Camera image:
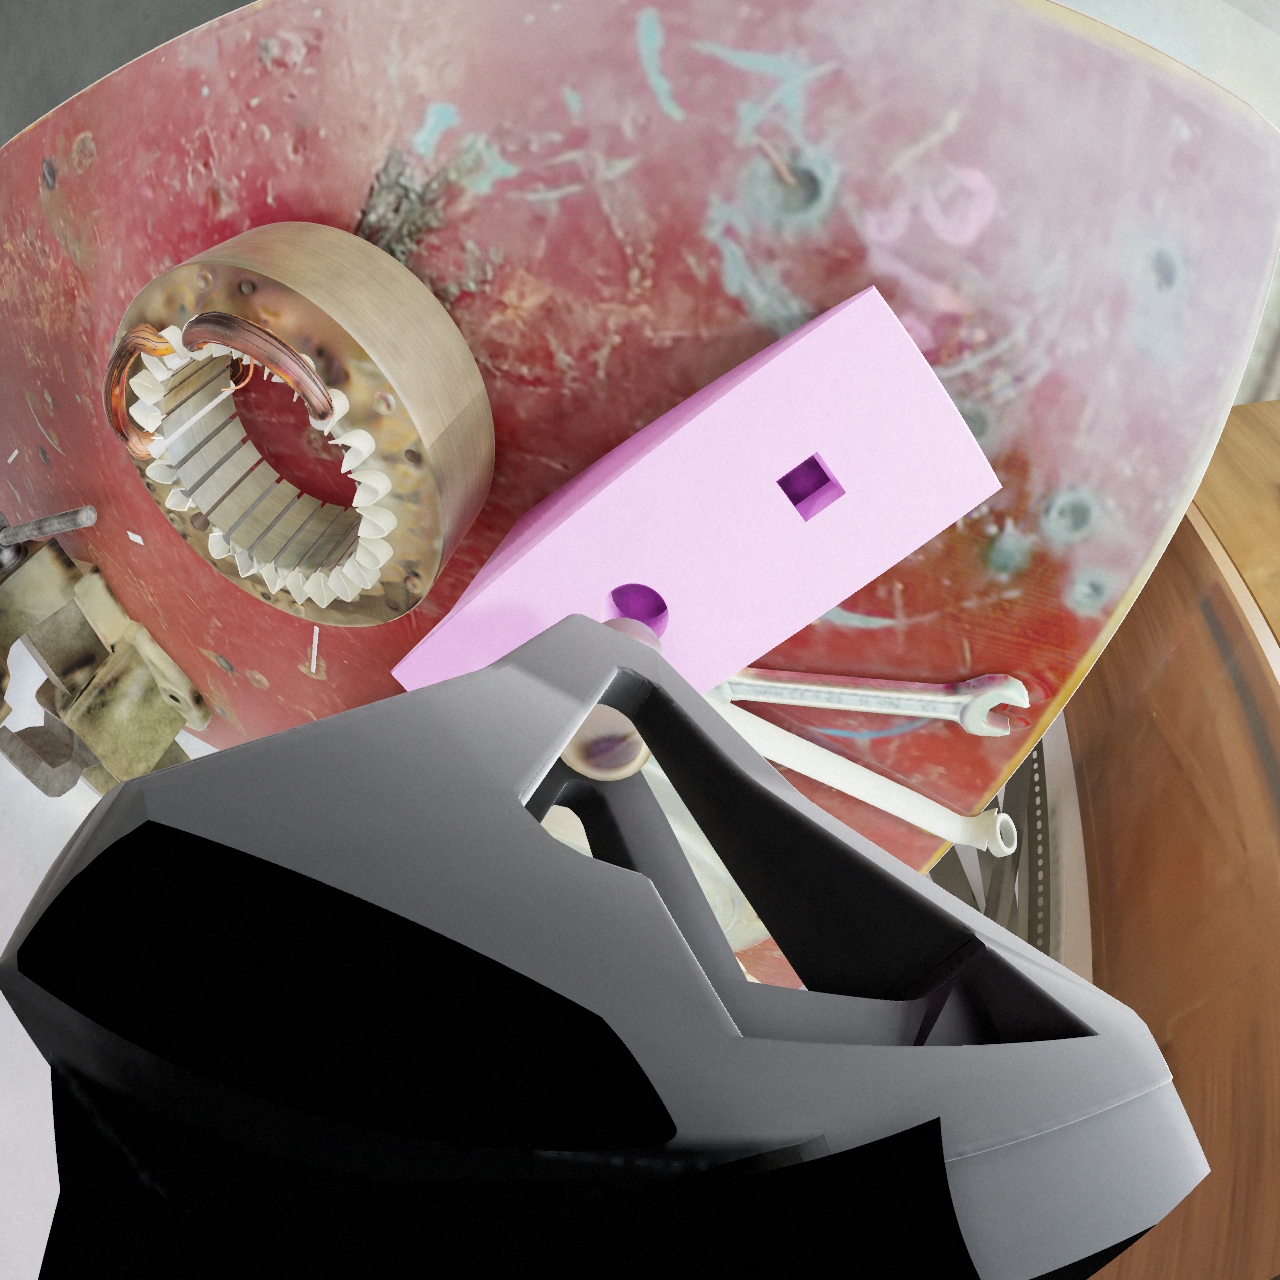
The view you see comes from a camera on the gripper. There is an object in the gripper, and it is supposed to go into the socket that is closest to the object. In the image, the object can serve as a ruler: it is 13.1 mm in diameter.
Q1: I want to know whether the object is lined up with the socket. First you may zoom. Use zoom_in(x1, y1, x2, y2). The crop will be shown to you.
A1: zoom_in(550, 490, 880, 820)
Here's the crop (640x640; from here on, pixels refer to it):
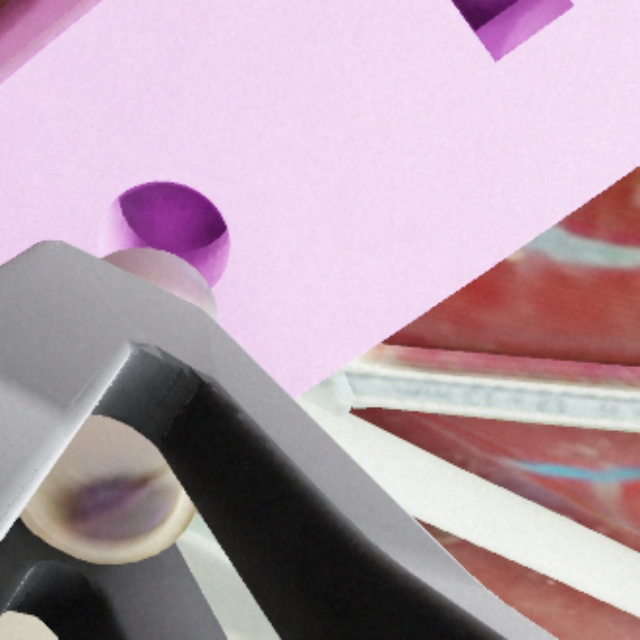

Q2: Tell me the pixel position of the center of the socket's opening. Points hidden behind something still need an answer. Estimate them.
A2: (163, 244)

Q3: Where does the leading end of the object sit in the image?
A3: (143, 316)

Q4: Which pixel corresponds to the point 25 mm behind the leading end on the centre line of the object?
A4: (105, 470)

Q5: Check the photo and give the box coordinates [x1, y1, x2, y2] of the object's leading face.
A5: [68, 246, 218, 383]

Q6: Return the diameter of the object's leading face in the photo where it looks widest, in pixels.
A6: 152 px

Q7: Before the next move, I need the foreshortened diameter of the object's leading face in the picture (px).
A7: 136 px

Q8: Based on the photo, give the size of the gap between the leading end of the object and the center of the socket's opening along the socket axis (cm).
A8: 2.7 cm

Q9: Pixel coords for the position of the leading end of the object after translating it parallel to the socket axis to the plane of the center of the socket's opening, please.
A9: (174, 211)

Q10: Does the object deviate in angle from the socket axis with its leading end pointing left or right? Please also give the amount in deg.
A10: left, 1 degree

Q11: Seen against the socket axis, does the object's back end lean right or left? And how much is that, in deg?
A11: right, 1 degree

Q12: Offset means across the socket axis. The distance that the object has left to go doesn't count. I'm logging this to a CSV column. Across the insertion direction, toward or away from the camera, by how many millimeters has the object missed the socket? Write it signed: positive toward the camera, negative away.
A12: 4

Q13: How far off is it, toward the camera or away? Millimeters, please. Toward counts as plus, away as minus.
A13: +4 mm

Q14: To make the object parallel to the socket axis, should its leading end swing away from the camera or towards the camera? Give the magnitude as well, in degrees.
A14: 0 degrees
